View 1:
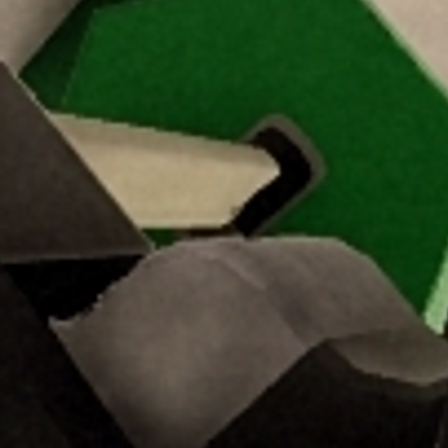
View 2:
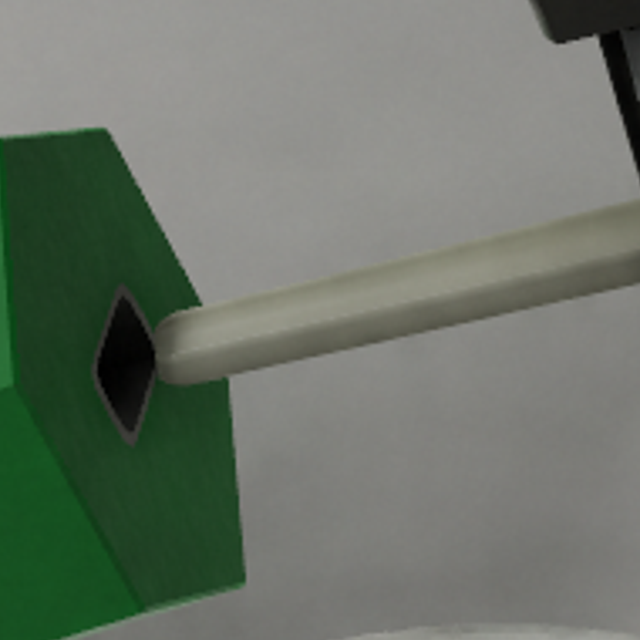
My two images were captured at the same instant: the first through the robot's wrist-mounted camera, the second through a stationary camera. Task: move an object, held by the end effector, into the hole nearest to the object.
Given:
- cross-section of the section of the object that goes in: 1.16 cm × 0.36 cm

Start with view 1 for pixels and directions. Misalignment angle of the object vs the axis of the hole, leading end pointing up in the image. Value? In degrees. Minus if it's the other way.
-1
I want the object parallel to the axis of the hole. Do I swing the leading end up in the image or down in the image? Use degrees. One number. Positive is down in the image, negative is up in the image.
-1
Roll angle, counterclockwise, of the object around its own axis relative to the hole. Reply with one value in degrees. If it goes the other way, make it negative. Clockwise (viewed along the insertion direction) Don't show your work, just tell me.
0
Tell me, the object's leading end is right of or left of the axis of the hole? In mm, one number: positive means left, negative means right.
-1.5
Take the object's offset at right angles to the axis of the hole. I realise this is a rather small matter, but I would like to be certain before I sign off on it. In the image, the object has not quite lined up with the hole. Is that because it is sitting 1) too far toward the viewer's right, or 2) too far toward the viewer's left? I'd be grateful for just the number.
1
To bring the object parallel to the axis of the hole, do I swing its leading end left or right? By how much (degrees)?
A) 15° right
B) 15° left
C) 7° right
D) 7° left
B
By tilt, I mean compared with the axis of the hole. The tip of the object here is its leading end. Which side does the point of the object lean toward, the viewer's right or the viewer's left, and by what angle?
The viewer's right, 15°
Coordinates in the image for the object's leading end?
[249, 188]
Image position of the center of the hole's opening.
[244, 192]
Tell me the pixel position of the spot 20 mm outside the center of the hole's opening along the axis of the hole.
[195, 190]
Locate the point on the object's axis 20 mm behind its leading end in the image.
[150, 181]
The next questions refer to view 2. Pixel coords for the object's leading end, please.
[157, 354]
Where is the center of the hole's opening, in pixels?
[126, 364]
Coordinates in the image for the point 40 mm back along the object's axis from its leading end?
[550, 261]
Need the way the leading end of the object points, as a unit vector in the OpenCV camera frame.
[-0.96, 0.23, 0.16]
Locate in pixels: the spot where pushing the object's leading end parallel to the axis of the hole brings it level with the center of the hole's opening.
[121, 366]
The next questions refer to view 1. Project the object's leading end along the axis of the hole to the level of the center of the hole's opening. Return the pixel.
[257, 188]
